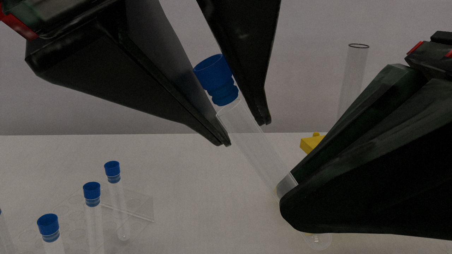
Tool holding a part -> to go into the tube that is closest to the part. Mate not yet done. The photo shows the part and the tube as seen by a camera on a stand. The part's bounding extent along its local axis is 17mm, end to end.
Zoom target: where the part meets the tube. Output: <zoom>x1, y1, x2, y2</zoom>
<zoom>170, 30, 270, 130</zoom>
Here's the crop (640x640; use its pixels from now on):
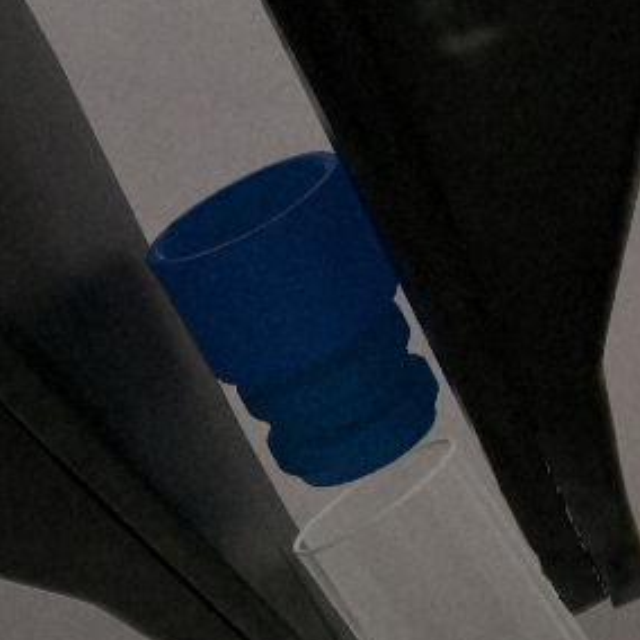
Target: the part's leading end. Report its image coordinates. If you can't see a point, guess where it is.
(368, 443)
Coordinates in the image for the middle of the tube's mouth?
(372, 493)
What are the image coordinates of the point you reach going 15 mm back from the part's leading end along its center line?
(255, 232)
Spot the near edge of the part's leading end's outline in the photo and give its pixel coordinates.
(386, 472)
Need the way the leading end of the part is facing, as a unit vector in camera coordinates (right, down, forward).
[0.44, 0.79, 0.42]
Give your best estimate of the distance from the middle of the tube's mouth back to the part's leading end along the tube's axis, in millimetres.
2.8 mm
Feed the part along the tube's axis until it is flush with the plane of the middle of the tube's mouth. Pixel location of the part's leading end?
(393, 480)
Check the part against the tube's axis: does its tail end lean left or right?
Right
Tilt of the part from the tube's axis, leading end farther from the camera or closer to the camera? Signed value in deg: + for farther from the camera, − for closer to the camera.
11
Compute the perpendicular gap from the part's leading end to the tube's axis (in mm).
1.6 mm
